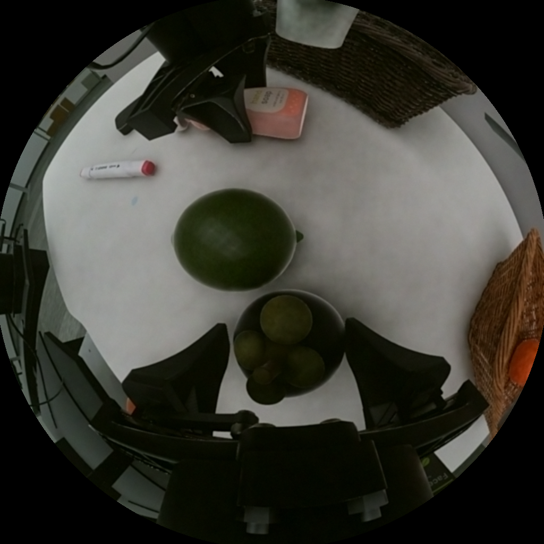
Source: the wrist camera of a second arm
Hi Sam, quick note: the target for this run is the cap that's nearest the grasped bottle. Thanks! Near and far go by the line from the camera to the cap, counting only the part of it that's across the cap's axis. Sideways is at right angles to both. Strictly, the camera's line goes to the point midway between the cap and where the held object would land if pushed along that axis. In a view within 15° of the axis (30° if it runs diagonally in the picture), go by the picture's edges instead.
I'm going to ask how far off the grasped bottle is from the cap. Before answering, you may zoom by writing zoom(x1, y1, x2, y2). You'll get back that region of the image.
zoom(140, 50, 240, 150)
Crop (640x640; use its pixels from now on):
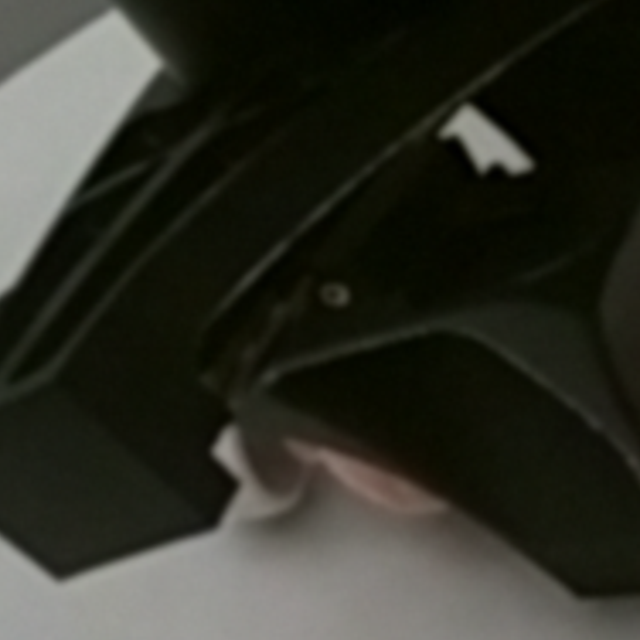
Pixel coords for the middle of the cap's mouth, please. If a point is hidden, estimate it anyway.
(272, 428)
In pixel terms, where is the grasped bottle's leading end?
(312, 404)
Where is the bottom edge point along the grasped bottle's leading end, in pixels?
(315, 459)
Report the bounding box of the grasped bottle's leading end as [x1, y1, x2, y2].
[277, 348, 344, 460]
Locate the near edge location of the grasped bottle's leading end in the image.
(277, 412)
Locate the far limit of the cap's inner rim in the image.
(302, 420)
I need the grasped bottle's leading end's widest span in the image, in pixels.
111 px
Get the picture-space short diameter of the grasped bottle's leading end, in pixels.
67 px
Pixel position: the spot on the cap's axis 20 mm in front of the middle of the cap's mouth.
(391, 397)
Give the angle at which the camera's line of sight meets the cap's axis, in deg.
66 degrees
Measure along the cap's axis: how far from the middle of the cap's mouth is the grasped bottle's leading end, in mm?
7 mm
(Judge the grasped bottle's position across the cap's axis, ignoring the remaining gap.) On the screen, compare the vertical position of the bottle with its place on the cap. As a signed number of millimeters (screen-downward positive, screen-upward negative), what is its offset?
-2 mm
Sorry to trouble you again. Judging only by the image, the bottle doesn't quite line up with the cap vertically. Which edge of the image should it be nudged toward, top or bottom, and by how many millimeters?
Bottom, 2 mm
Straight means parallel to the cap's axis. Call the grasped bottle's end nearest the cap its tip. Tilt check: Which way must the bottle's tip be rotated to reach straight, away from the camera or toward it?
The tip must be rotated 12° toward the camera.
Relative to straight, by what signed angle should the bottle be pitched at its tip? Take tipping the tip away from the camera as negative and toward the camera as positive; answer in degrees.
+12°
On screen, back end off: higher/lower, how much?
Lower, 8°
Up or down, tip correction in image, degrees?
Down 8°
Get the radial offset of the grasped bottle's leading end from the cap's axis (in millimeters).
2 mm
